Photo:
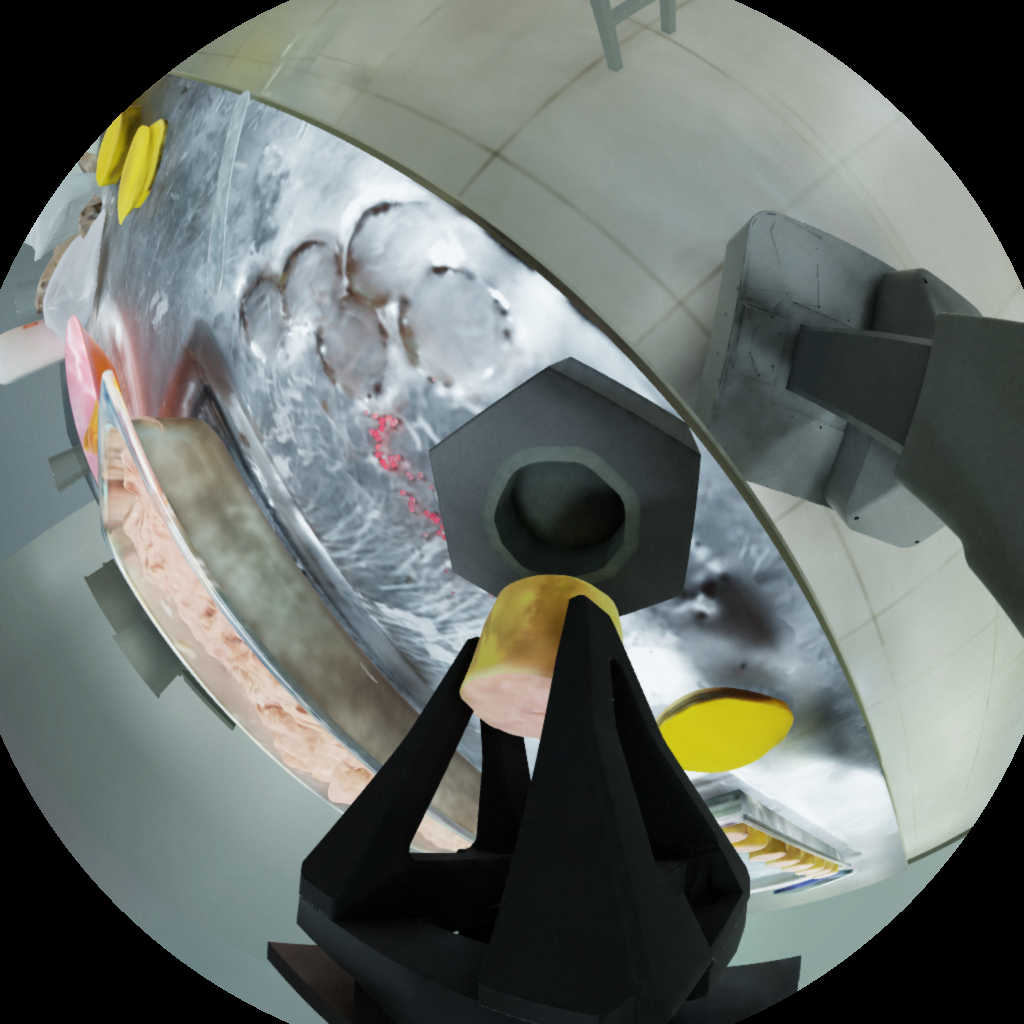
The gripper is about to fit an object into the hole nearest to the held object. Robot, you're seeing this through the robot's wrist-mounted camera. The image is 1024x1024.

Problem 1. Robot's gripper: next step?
Tilt the object's rear end 8.0 degrees left and 5.7 degrees towards the camera, pivoting on its leading end. Shift the object 8.6 mm left and 18.8 mm towards the camera. Then push it straight in.

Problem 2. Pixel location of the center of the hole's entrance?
x=558, y=524

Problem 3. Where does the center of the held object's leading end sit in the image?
x=556, y=612

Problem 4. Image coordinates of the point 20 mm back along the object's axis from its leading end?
x=546, y=672

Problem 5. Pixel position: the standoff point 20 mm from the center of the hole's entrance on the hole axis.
x=540, y=563

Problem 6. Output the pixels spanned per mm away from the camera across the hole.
3.0

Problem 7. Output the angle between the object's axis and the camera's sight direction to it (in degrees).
50.4

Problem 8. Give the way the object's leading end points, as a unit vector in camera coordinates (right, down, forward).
[0.20, -0.57, 0.80]

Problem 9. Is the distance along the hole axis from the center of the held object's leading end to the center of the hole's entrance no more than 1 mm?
No

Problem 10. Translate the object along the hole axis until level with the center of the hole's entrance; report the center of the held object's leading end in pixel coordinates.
x=566, y=582

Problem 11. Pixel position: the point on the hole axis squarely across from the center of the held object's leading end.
x=545, y=551
